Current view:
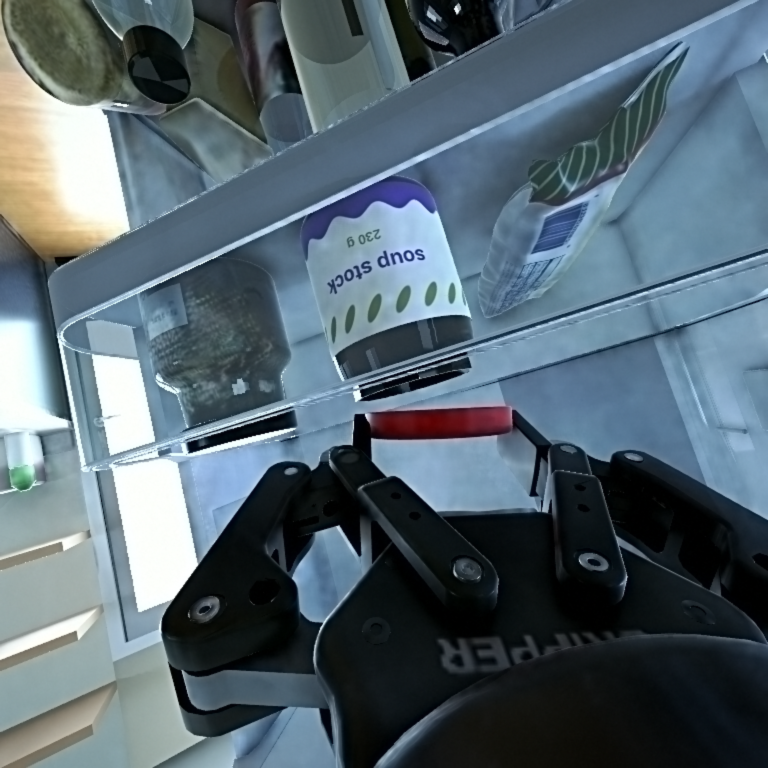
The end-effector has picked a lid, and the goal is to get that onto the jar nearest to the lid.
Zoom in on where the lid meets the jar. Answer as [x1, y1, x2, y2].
[280, 280, 540, 540]
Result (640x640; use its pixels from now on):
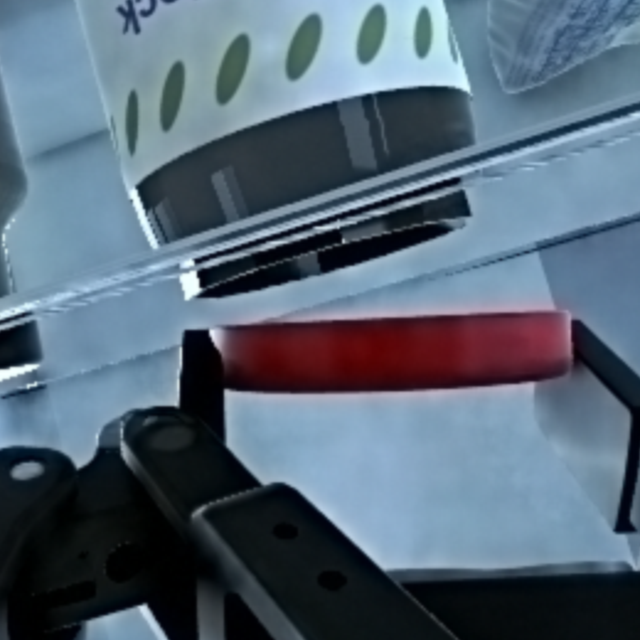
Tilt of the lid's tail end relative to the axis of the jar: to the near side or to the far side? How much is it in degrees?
0°
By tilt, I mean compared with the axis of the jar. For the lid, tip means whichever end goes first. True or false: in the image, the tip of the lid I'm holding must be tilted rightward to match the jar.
False
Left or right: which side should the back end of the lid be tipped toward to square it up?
Right
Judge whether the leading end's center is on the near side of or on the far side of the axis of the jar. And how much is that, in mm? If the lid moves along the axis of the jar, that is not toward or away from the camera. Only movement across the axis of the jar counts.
Hard to tell from this view: somewhere between 13.0 mm to the near side and 12.0 mm to the far side. A closer look or another angle would help.
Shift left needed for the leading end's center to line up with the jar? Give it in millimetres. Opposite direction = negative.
6.9
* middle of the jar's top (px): (330, 262)
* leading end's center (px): (384, 318)
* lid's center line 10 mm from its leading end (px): (387, 374)
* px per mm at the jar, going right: 5.2
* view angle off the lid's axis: 90°
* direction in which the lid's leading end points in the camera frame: [-0.05, -1.00, 0.08]
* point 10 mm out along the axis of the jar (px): (344, 312)
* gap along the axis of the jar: 13.1 mm
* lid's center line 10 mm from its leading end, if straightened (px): (399, 372)
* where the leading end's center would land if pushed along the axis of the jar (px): (365, 249)
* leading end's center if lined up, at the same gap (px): (348, 328)
